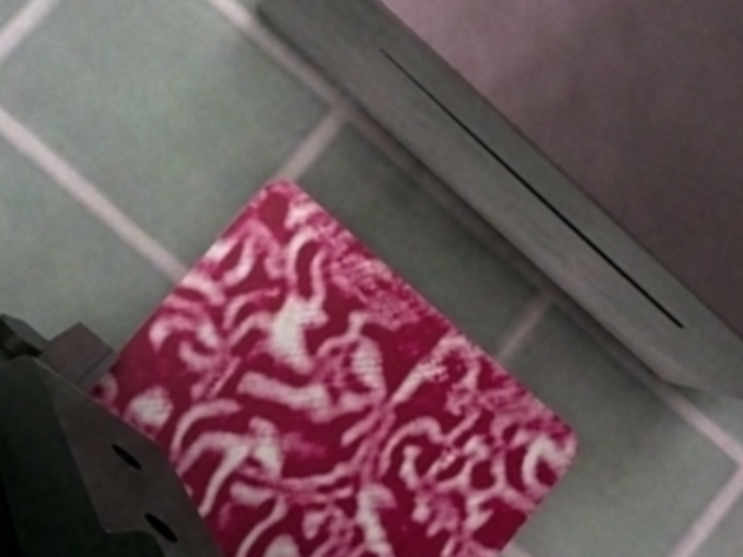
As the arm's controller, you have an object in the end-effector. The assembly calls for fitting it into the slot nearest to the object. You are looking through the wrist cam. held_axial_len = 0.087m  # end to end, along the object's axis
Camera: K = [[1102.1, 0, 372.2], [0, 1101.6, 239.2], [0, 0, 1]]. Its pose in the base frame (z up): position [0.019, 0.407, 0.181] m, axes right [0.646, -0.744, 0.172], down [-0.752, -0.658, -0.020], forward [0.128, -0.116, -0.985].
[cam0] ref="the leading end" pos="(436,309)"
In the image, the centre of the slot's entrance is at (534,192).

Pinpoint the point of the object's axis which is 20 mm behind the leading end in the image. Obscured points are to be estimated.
(341,424)

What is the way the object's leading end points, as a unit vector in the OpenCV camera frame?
[0.64, -0.75, 0.16]

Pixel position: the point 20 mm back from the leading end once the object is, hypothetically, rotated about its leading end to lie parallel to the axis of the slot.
(340,423)

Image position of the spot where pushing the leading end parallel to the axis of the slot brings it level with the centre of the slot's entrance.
(536,190)

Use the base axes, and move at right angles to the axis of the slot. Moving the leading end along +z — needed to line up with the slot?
No

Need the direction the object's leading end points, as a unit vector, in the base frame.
[1.00, 0.00, -0.03]

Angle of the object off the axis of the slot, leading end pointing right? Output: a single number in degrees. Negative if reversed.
-0.4

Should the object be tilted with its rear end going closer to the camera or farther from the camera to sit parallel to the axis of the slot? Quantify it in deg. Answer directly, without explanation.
1.8 degrees farther

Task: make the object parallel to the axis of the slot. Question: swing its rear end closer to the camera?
No

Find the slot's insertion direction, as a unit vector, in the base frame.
[1.00, 0.00, 0.00]

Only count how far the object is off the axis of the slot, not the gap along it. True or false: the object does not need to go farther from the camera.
False

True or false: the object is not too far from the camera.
True

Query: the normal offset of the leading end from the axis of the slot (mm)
1.7
